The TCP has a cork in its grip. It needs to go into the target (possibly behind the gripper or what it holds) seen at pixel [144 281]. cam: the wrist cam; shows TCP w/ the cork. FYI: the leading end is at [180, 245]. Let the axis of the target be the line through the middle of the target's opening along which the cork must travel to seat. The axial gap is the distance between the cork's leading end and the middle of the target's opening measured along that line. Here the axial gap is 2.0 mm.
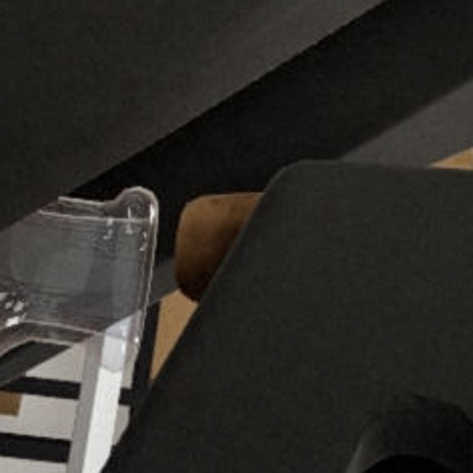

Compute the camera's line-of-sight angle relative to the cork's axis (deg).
75
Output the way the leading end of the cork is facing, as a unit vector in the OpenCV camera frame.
[-0.97, -0.06, 0.22]
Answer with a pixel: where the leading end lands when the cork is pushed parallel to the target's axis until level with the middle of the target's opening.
[143, 241]
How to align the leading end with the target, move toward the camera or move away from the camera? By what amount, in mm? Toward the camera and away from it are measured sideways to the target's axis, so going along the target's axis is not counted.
Hard to tell from this view: somewhere between 3 mm away and 15 mm away. A closer look or another angle would help.
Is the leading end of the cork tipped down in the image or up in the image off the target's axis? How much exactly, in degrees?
0 degrees
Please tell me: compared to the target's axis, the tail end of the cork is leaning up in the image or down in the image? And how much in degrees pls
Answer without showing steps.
0 degrees
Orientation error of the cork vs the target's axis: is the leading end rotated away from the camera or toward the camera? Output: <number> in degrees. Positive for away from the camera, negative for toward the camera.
14
